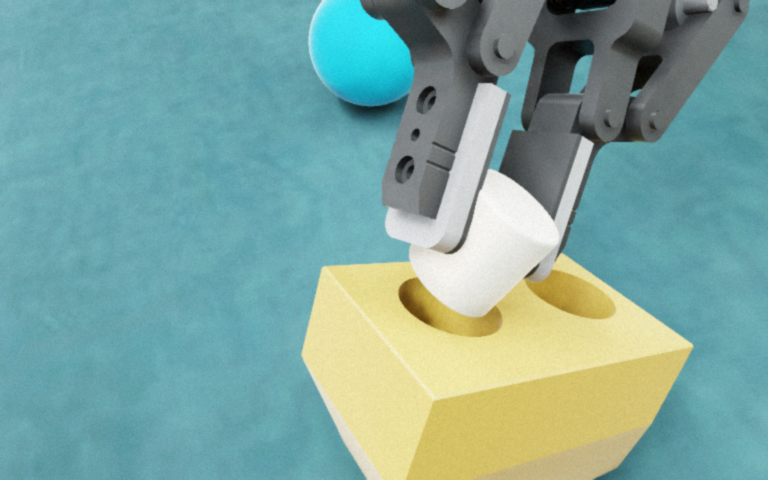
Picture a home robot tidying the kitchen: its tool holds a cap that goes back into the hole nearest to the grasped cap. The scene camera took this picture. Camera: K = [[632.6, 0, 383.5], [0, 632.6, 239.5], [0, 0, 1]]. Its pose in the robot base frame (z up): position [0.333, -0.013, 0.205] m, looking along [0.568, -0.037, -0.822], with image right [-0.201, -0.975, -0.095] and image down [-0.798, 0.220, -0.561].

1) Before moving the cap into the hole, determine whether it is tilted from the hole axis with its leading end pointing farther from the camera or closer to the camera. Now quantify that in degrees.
Farther, 3°

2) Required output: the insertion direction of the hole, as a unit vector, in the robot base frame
[-0.42, 0.42, -0.81]

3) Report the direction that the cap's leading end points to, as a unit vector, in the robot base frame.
[-0.16, 0.68, -0.72]

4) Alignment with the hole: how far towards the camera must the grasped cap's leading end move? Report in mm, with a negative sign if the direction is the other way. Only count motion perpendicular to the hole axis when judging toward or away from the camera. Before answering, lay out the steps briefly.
Leading end at (449, 277), hole at (450, 304)
Gap along the axis ≈ 9.5 mm
Pushed straight in, it lands at (438, 309)
Its miss has a component of 8.3 px closer to the camera
Scale that way ≈ 1.84 px/mm
Offset = 8.3 / 1.84 = 4.5 mm
=> -4.5

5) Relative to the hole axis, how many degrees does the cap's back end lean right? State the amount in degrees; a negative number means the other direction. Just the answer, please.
22

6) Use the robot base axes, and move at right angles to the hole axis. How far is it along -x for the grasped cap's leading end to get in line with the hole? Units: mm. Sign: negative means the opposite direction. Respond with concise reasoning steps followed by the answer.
Move right ≈ 2.4 mm, along [-0.51, -0.84, -0.17]
Move farther from the camera ≈ 4.5 mm, along [0.75, -0.34, -0.57]
x: 2.4 × -0.51 + 4.5 × 0.75 = 2.2 mm
=> -2.2

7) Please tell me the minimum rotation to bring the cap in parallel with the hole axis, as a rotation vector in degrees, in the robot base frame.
[-15, 10, 13]
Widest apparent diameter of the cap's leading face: 102 px
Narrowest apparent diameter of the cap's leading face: 46 px
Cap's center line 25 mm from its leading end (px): (516, 207)
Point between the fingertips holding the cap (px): (473, 231)
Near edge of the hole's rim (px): (442, 330)
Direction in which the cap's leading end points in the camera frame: [-0.56, 0.68, 0.47]
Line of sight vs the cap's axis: 63°
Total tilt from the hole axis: 22°
